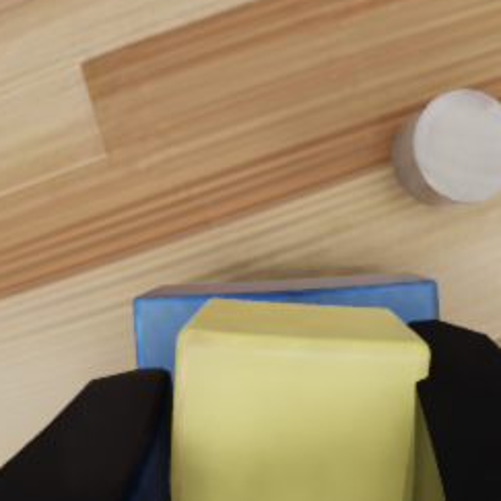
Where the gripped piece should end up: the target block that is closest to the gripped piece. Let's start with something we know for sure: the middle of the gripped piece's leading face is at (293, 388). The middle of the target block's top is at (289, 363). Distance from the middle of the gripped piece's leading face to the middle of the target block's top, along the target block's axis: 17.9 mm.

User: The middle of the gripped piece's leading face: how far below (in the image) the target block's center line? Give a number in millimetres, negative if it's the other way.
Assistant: 0.4
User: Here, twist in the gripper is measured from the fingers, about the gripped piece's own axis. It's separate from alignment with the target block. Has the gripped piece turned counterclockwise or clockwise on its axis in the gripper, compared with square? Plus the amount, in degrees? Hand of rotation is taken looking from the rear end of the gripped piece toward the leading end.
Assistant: clockwise, 7 degrees
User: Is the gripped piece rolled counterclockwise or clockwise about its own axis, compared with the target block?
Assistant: clockwise
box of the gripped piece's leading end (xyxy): [198, 296, 391, 471]
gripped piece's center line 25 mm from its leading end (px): (295, 441)
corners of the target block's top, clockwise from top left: (130, 296), (439, 278), (443, 419), (141, 435)
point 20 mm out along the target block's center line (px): (291, 389)
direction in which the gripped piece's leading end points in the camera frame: [0.05, 0.08, 1.00]
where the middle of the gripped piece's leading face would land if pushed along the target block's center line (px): (291, 365)
